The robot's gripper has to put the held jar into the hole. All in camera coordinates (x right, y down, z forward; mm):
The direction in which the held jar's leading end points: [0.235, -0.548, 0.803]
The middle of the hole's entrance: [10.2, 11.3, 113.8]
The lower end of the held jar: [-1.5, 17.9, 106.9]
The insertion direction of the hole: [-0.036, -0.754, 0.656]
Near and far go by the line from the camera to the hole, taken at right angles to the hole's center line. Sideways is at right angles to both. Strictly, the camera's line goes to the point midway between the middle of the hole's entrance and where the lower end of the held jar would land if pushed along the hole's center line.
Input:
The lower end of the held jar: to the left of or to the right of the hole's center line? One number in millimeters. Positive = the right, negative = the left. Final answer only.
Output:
-12.0
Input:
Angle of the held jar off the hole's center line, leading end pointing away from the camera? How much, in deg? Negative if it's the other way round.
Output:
15.8
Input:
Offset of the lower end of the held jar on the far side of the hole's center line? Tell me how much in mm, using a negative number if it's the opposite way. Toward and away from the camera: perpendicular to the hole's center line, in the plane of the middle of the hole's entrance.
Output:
-1.8
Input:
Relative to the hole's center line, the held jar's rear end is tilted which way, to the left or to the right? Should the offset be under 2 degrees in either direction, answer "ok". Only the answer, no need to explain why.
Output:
Left
